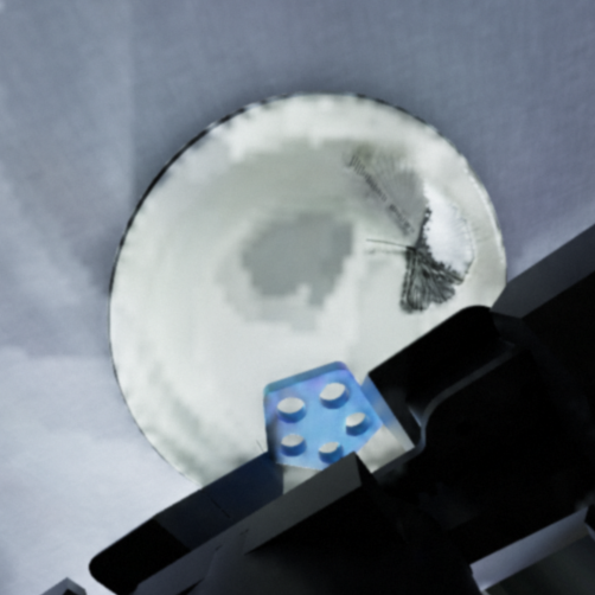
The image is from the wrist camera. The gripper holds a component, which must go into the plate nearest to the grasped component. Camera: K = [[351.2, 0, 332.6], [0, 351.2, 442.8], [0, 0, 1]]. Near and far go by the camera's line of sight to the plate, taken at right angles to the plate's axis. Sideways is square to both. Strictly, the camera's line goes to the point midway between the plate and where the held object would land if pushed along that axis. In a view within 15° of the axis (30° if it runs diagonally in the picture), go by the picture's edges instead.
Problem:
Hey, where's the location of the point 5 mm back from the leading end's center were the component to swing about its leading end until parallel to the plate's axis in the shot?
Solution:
[321, 422]
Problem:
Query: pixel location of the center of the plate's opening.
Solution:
[337, 364]
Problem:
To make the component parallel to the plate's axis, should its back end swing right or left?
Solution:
right
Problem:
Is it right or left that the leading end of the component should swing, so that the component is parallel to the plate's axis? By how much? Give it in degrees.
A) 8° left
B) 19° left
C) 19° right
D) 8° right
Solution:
A
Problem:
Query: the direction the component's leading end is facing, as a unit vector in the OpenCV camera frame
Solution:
[-0.18, -0.60, 0.78]
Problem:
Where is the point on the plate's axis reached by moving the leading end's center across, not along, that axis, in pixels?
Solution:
[347, 375]
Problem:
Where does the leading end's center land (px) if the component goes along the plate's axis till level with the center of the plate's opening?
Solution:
[310, 404]
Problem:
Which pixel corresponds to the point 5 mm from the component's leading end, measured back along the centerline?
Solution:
[320, 423]
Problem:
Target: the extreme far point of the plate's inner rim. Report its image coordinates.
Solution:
[407, 470]
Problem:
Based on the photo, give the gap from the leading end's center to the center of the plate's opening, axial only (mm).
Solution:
12.4 mm
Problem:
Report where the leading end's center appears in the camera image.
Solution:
[318, 417]
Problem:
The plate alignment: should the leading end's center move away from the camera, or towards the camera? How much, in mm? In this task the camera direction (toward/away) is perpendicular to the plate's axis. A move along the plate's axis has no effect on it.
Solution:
towards, 8.3 mm
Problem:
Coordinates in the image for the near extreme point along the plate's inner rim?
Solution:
[195, 150]
